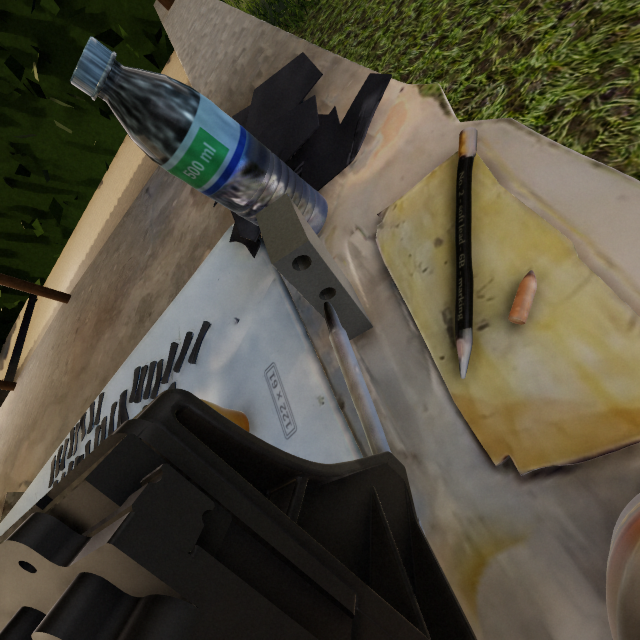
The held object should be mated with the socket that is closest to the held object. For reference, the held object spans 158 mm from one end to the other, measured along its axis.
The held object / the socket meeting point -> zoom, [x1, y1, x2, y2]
[280, 270, 380, 370]
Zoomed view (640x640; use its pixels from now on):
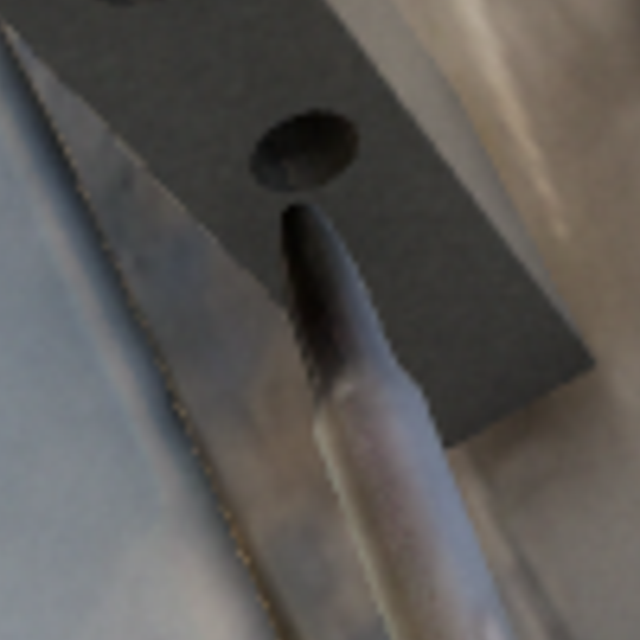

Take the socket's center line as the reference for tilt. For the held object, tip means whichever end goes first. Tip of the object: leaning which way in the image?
Right

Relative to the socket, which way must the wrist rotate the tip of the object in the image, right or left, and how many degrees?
Left, 3 degrees

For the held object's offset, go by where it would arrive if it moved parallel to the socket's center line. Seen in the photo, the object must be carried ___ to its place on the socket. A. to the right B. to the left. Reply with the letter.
A

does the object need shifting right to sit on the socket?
yes

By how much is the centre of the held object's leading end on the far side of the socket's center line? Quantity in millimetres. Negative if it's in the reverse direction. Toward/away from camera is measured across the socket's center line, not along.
-2.6

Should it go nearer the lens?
No

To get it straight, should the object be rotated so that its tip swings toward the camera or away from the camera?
Away from the camera

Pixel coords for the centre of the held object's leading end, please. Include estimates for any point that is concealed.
(297, 210)

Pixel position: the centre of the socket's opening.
(304, 153)

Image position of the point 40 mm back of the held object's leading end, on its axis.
(428, 575)

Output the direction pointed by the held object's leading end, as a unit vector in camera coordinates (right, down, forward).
[-0.26, -0.80, 0.54]

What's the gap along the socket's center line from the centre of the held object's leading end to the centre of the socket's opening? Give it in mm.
8.4 mm

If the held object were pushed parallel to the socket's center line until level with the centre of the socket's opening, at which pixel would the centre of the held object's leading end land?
(271, 149)

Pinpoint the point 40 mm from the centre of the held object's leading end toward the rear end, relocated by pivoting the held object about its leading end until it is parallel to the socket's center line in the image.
(445, 551)

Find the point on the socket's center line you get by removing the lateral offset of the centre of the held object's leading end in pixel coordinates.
(332, 214)
